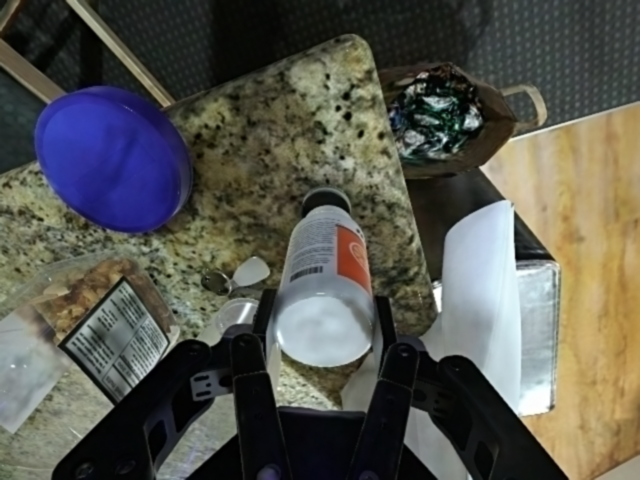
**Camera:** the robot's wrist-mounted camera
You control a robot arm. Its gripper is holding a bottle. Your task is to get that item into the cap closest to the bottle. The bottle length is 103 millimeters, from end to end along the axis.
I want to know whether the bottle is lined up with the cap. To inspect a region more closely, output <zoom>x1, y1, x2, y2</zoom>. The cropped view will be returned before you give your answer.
<zoom>210, 130, 450, 370</zoom>
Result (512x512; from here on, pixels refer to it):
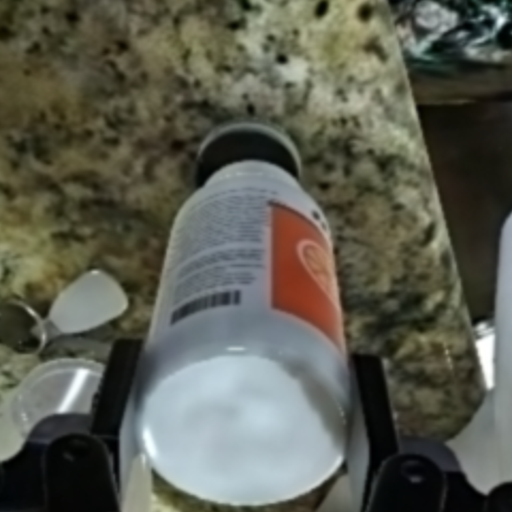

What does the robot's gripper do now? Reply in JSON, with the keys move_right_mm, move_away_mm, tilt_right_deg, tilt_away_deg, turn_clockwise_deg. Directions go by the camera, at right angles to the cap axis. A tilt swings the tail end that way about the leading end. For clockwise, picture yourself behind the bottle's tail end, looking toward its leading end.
{"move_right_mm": -3.7, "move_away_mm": 4.0, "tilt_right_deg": -3, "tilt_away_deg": 1, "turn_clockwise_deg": 0}
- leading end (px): (252, 209)
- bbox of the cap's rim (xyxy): [196, 134, 296, 222]
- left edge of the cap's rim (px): (197, 172)
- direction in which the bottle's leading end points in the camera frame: [0.04, -0.51, 0.86]
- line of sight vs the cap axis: 28 deg
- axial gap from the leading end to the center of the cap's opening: 28.5 mm
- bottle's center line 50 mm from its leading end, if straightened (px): (238, 296)
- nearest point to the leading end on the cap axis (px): (239, 218)
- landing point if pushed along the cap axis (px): (257, 172)
